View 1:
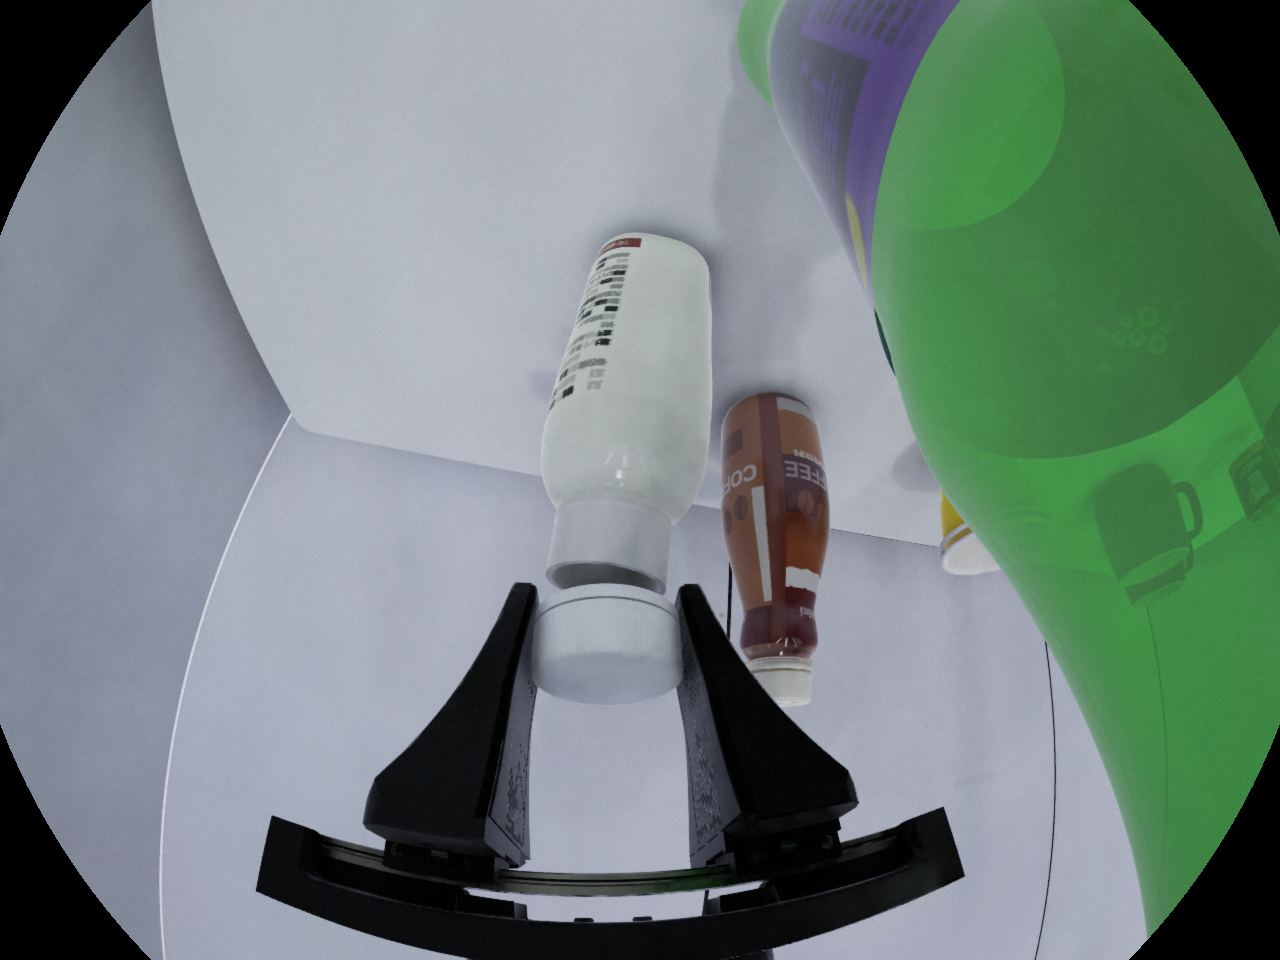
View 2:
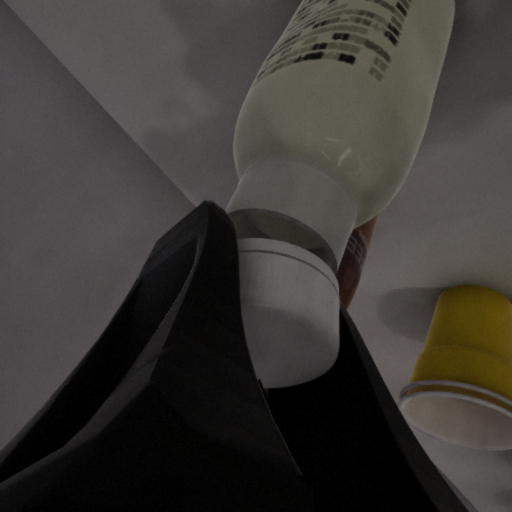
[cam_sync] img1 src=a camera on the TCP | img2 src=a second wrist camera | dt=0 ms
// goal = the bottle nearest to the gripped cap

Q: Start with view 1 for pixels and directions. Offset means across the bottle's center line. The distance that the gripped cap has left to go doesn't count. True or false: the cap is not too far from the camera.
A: False
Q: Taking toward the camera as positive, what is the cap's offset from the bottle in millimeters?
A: -1.6 mm
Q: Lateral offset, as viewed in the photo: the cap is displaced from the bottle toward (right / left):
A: Right
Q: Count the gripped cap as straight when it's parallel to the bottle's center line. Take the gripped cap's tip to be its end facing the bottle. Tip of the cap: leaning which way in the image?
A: Left
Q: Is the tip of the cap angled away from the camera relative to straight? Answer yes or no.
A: yes
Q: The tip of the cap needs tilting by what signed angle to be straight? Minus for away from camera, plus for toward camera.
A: +15.1°
